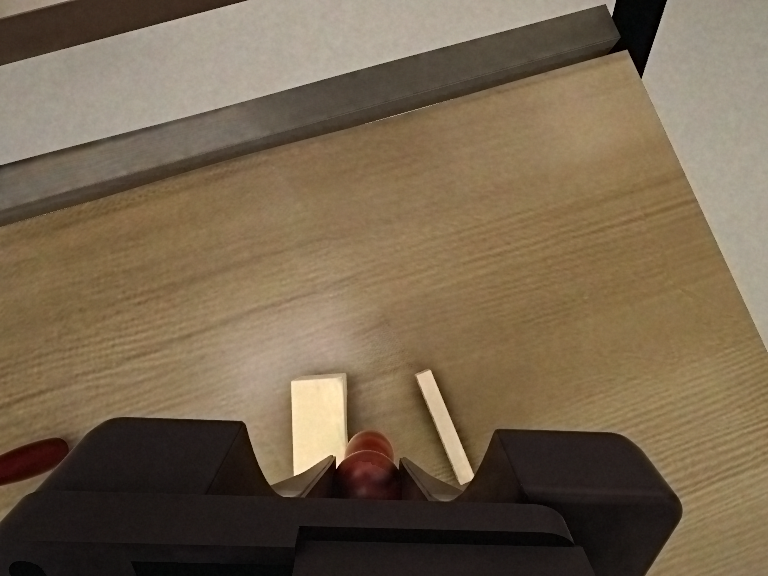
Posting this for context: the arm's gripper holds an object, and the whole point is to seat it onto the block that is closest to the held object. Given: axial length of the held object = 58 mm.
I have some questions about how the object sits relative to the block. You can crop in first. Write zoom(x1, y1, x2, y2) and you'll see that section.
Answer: zoom(210, 306, 480, 576)
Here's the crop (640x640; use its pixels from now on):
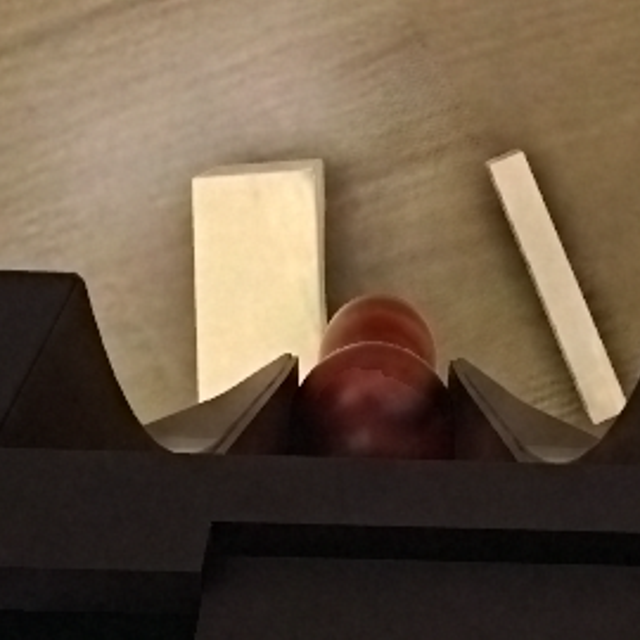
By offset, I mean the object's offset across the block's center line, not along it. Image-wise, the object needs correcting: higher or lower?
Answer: Higher
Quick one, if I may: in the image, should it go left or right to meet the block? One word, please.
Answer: left
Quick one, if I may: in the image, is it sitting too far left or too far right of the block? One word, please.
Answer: right
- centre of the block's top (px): (258, 309)
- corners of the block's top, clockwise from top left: (190, 176), (314, 168), (328, 447), (198, 458)
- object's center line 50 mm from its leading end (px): (371, 442)
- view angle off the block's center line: 16 degrees
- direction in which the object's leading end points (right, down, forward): [-0.02, 0.16, 0.99]
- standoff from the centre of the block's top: 15.6 mm
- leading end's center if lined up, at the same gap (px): (247, 328)
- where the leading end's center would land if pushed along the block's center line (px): (379, 331)
